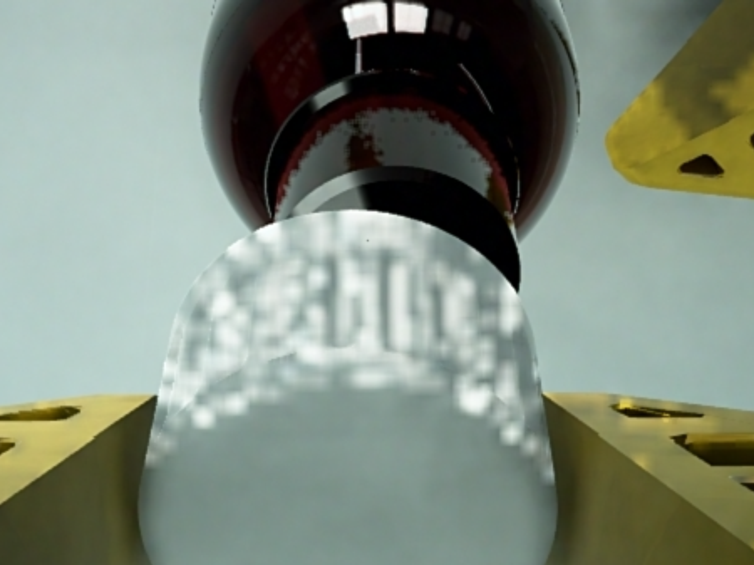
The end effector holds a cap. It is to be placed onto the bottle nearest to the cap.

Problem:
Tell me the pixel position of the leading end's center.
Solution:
(354, 370)
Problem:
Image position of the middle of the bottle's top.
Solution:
(395, 279)
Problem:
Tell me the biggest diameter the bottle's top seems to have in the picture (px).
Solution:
253 px
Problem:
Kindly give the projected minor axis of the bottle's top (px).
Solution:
213 px
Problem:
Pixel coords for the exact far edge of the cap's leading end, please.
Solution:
(356, 506)
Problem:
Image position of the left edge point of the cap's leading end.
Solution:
(169, 370)
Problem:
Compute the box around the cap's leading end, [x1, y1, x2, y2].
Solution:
[169, 208, 535, 506]
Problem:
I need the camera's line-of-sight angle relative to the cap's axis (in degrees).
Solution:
36 degrees
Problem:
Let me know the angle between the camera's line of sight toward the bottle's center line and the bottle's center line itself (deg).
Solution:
32 degrees
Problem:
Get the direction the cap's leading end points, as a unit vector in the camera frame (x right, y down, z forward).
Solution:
[-0.04, -0.61, 0.79]
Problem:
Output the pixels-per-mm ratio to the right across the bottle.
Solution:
9.8
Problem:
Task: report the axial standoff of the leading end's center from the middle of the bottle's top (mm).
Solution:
26.0 mm
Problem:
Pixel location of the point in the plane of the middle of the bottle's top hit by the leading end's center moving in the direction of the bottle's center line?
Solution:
(357, 212)
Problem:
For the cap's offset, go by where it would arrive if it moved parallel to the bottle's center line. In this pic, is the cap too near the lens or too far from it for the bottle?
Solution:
Too near
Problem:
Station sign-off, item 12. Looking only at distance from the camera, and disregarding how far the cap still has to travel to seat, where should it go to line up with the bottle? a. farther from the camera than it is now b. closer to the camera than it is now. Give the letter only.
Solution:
a
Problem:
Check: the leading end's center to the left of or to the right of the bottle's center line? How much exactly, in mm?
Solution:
Left, 3.7 mm
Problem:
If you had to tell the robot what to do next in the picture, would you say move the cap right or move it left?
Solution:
I'd say move it right.
